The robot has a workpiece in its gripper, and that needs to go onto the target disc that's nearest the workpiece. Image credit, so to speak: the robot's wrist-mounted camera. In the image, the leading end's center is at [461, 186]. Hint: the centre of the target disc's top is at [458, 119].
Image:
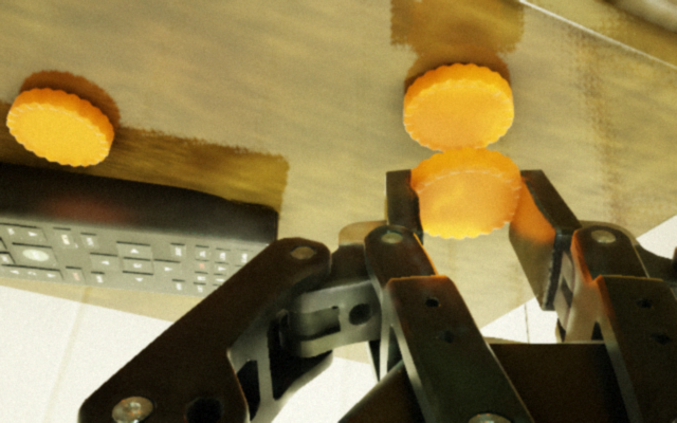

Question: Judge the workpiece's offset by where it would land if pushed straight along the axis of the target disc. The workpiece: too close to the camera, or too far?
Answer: Too far

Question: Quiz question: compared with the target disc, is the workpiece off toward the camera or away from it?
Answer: Away from it

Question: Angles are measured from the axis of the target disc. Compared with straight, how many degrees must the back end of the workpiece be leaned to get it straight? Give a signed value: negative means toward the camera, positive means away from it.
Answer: +4°

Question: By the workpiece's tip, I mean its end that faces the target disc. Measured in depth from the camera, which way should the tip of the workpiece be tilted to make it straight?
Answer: Toward the camera

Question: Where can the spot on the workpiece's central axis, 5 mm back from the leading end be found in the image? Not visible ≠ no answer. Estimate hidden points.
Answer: [463, 200]

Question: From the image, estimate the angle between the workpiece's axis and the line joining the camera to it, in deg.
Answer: 51

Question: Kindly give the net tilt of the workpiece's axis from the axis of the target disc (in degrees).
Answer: 6
